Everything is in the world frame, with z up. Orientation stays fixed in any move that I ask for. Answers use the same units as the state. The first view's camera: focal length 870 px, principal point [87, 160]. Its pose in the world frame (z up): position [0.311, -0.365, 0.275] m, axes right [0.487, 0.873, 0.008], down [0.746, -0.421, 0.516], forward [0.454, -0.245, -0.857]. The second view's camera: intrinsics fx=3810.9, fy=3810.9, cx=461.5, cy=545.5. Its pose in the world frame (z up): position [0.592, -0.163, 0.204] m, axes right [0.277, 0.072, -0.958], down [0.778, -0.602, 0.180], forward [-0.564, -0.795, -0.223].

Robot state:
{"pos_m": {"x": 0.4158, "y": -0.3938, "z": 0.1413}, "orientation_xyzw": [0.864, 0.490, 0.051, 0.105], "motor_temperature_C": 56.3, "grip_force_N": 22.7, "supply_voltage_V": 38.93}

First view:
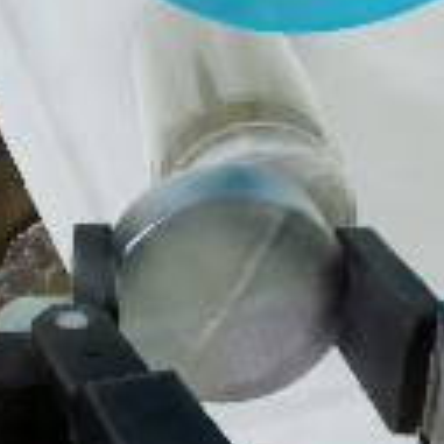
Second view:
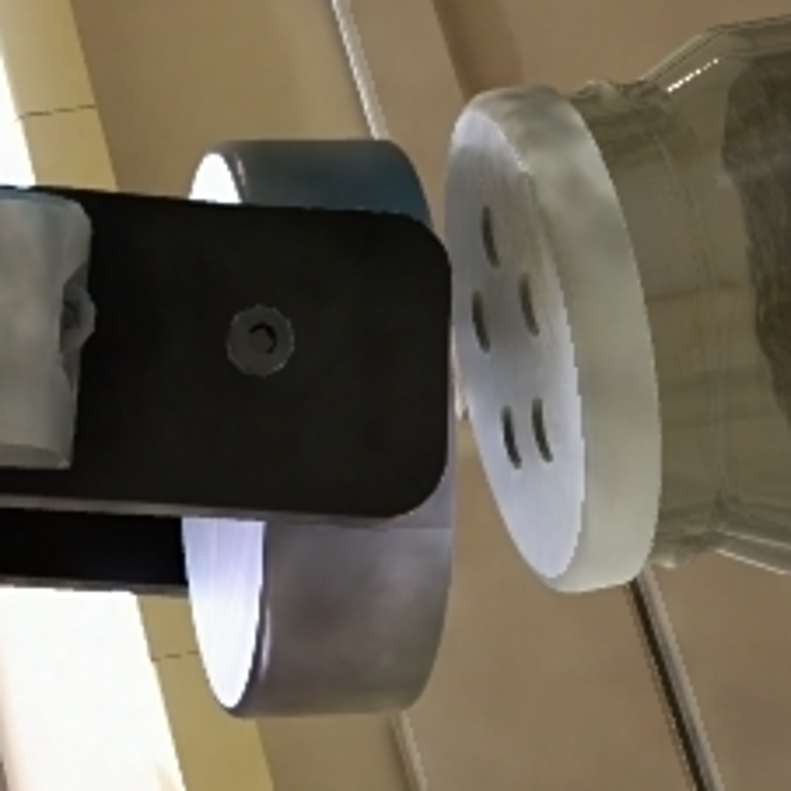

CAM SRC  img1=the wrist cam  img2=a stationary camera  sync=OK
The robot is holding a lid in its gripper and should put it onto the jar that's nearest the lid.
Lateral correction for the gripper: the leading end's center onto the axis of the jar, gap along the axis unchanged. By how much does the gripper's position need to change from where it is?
{"x": 0.0022, "y": 0.0103, "z": 0.0000}
